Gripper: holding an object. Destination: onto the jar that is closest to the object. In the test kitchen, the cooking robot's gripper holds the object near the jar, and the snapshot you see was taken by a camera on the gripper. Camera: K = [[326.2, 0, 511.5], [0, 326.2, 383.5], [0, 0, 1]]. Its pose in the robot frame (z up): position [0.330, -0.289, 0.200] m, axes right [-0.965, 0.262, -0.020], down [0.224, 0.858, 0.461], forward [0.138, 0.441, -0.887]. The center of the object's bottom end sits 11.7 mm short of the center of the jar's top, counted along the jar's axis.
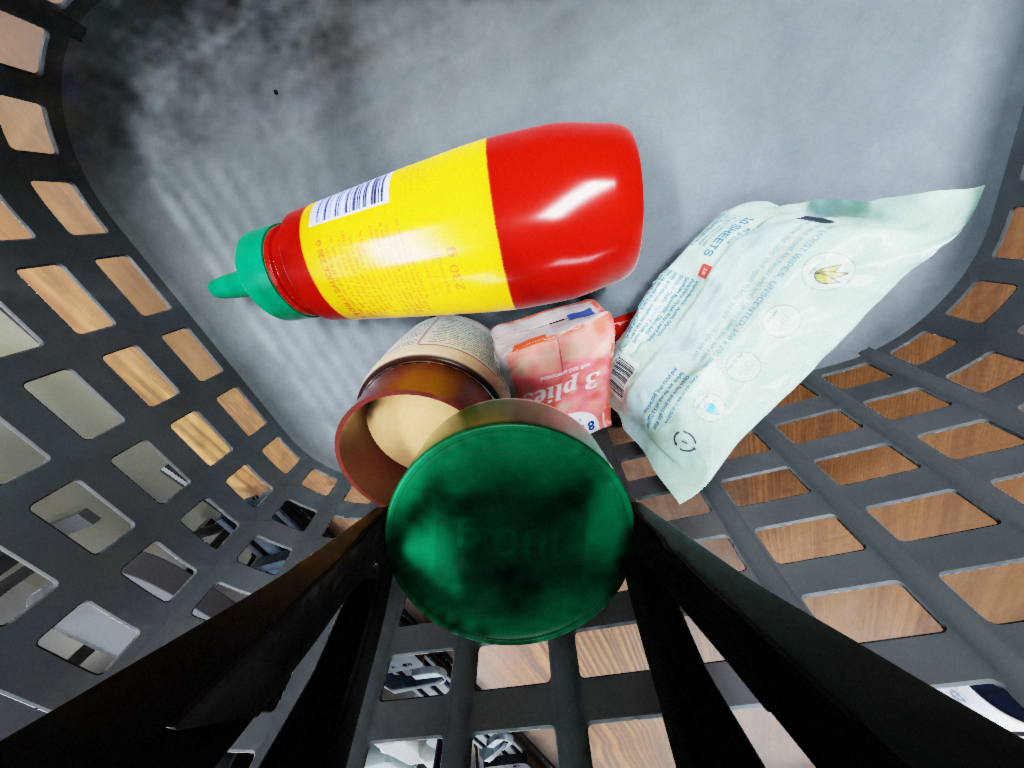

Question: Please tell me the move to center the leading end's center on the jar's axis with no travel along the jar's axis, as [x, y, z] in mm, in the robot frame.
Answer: [32.2, -13.0, 0.0]
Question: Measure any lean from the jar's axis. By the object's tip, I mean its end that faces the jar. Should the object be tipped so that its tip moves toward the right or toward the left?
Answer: Its tip should move toward the left.
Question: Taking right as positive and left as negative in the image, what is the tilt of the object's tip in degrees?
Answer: 2°
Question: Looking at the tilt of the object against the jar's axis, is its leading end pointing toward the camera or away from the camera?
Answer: away
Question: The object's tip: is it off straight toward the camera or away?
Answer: Away, by 16°.
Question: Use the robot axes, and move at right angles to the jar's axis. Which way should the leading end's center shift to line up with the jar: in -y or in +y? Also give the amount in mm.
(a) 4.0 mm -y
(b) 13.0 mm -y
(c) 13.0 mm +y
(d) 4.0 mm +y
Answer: b
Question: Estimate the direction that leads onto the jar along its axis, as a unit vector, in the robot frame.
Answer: [0.00, 0.00, -1.00]
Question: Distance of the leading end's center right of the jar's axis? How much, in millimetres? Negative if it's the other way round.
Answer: 34.5
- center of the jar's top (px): (416, 461)
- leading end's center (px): (510, 495)
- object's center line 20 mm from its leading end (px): (510, 533)
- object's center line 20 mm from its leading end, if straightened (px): (508, 549)
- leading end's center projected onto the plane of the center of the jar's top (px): (511, 470)
